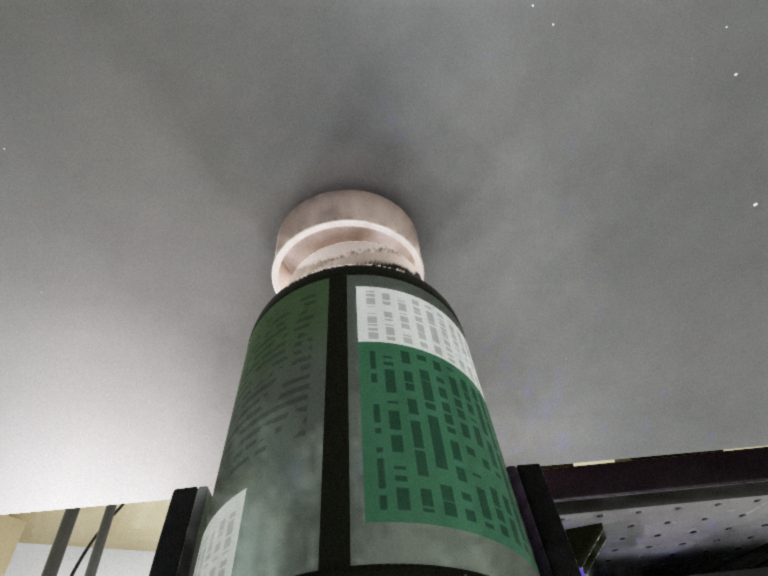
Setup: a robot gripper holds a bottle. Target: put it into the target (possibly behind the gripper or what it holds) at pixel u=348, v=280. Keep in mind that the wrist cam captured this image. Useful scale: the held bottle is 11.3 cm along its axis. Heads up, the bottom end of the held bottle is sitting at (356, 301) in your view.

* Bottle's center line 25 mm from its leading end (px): (357, 349)
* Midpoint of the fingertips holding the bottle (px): (363, 482)
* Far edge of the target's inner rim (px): (350, 326)
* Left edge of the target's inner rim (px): (278, 282)
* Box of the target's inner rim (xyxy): [278, 226, 416, 325]
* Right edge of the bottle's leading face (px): (424, 299)
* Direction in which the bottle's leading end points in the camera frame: [-0.07, -0.55, 0.83]
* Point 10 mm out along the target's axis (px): (349, 301)
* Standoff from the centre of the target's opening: 8.4 mm
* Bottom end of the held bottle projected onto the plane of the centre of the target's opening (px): (355, 284)
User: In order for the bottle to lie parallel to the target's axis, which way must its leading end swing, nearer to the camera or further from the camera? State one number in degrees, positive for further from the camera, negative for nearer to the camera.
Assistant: -12
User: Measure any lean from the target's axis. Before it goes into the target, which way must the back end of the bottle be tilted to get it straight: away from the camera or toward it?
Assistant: The back end must be tilted 12° away from the camera.
